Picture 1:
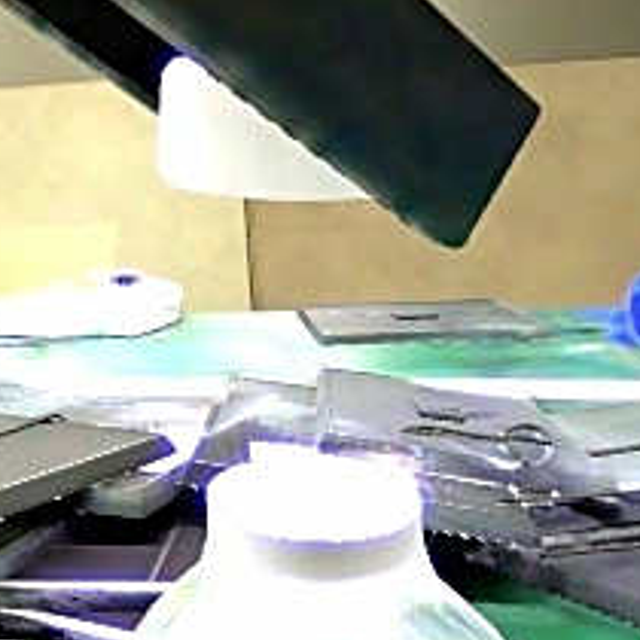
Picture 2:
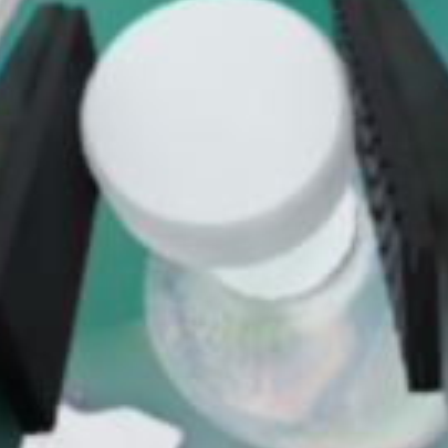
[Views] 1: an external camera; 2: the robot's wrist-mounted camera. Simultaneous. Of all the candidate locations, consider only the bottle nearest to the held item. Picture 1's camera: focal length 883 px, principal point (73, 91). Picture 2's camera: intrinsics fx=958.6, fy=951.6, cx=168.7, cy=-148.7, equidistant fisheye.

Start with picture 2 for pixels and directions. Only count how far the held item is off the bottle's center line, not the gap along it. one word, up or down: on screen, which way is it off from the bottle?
down
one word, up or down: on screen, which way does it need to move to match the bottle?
up
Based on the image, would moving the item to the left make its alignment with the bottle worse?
No
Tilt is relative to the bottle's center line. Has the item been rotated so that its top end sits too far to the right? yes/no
yes
